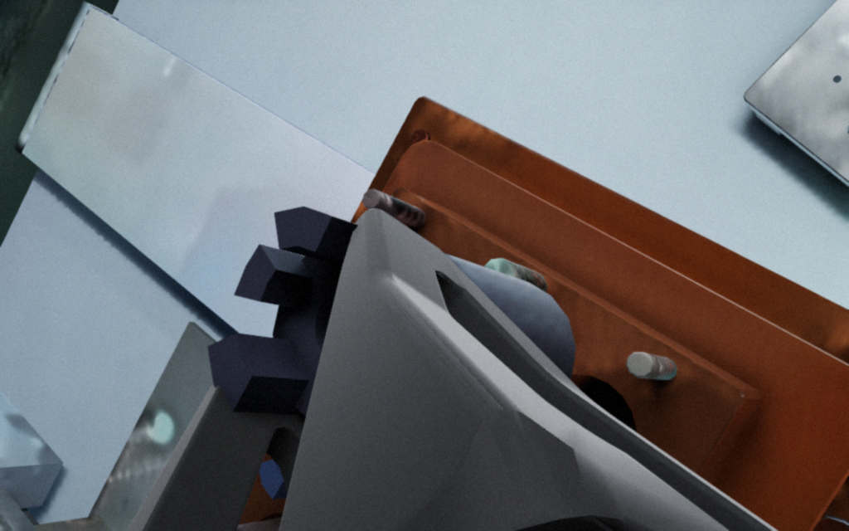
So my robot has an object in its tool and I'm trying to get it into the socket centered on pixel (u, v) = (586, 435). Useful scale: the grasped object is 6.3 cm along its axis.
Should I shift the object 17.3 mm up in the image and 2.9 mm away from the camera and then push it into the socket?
No. That move goes the wrong way. Tilt the object's back end 5° towards the camera, pivoting on its leading end. Move the object 17.3 mm down in the image and 2.9 mm away from the camera. Then slide it straight in.
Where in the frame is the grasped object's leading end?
[508, 355]
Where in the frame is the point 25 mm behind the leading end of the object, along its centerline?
[439, 344]
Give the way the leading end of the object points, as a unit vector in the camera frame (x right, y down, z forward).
[0.55, 0.17, 0.82]
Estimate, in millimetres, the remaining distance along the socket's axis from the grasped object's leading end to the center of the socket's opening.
56.9 mm
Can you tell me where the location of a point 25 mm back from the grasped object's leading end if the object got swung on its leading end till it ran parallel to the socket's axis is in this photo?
[450, 348]
